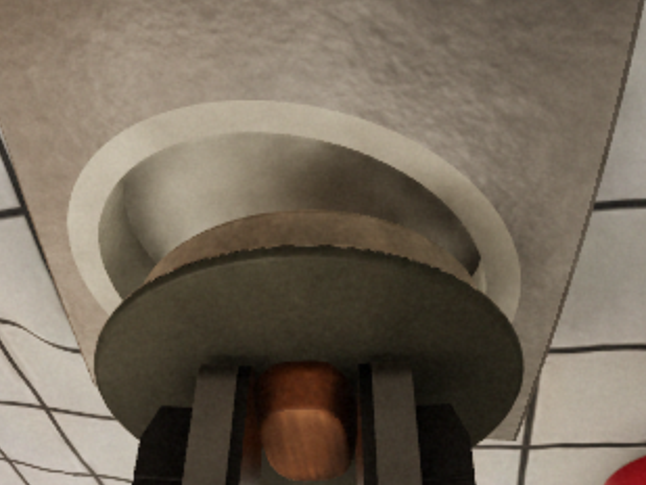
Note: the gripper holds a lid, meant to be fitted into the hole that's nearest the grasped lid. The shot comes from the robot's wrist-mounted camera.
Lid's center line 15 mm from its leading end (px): (307, 413)
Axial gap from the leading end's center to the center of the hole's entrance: 7.6 mm
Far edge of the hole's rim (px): (265, 385)
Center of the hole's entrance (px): (286, 284)
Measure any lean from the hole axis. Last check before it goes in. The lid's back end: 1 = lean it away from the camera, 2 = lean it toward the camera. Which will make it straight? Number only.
1
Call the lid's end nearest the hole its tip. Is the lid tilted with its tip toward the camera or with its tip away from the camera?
It's tilted 2° with its tip away from the camera.
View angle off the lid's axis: 53°
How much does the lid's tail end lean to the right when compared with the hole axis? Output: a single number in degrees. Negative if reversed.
+8
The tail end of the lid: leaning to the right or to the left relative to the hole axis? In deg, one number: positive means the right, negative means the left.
+8
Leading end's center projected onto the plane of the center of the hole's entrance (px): (317, 289)
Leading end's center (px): (309, 328)
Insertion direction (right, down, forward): [0.21, -0.61, 0.76]
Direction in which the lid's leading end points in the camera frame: [0.06, -0.61, 0.79]
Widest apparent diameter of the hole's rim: 393 px
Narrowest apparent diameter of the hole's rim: 250 px
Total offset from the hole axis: 5.0 mm
